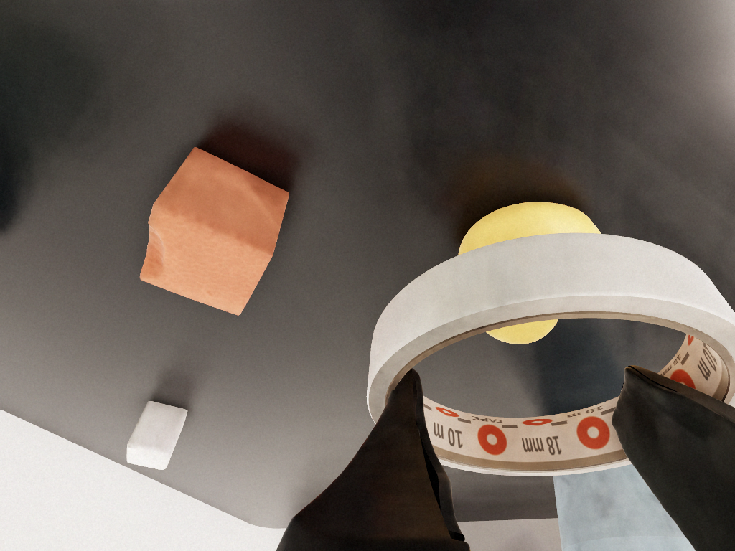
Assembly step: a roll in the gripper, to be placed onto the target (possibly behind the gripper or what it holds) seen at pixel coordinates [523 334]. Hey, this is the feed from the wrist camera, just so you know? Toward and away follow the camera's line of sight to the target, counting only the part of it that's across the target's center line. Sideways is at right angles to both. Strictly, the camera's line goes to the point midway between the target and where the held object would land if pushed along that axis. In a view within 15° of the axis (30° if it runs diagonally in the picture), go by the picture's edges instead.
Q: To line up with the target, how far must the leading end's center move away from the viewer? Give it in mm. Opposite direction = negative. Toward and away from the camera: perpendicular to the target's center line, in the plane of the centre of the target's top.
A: 3.7
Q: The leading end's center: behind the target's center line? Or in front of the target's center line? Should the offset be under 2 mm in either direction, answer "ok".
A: In front
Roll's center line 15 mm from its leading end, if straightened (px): (540, 403)
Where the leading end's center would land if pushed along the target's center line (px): (521, 327)
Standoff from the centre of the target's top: 9.3 mm
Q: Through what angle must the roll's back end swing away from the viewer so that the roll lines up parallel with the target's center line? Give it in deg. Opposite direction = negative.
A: 1
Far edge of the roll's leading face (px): (545, 423)
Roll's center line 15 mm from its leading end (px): (540, 402)
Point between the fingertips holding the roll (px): (518, 394)
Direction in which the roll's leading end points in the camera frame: [0.08, -0.70, 0.71]
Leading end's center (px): (528, 353)
